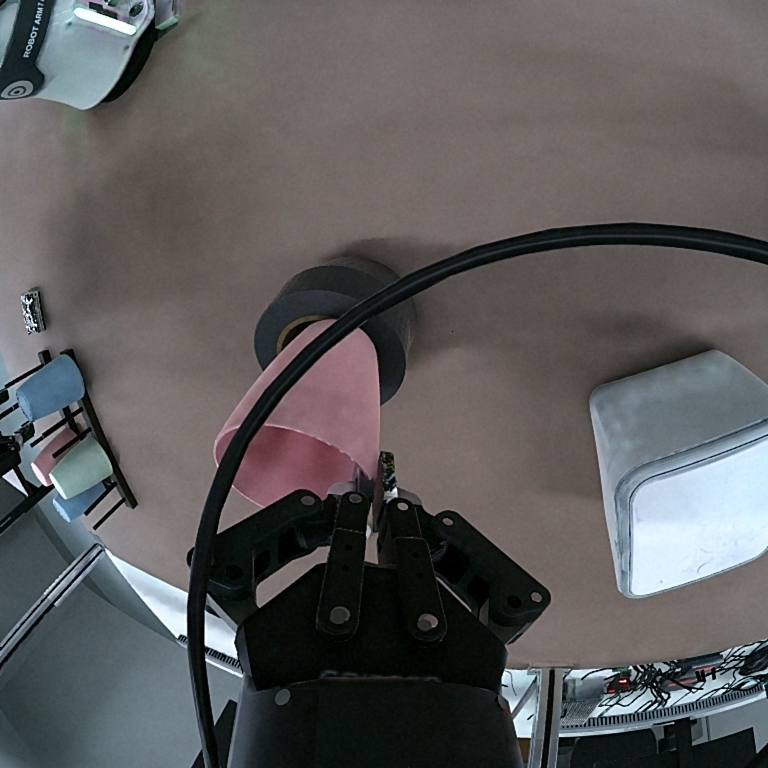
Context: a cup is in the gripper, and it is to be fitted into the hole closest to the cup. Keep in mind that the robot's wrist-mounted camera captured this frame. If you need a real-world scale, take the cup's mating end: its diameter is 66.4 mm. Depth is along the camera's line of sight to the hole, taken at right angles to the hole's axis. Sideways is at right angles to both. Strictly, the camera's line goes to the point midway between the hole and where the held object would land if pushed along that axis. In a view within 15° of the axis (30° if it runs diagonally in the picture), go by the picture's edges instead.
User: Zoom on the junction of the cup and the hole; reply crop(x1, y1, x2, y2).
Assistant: crop(130, 210, 440, 520)
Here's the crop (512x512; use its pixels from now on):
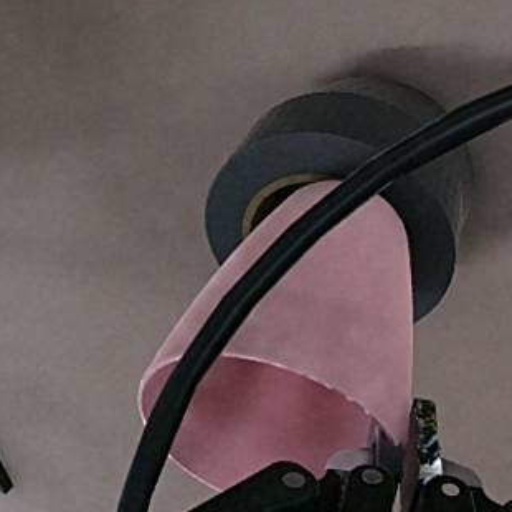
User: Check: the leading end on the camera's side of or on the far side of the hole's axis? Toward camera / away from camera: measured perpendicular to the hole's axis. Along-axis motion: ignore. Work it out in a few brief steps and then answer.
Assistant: Leading end at (342, 234), hole at (324, 248)
Gap along the axis ≈ 4.0 mm
Pushed straight in, it lands at (344, 228)
Its miss has a component of 25.8 px towards the camera
Scale that way ≈ 1.82 px/mm
Offset = 25.8 / 1.82 = 14.2 mm
Answer: Camera's side
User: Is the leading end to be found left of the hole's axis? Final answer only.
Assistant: No
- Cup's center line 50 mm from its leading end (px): (310, 320)
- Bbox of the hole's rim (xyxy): [250, 181, 403, 306]
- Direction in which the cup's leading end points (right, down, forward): [0.13, -0.65, 0.75]
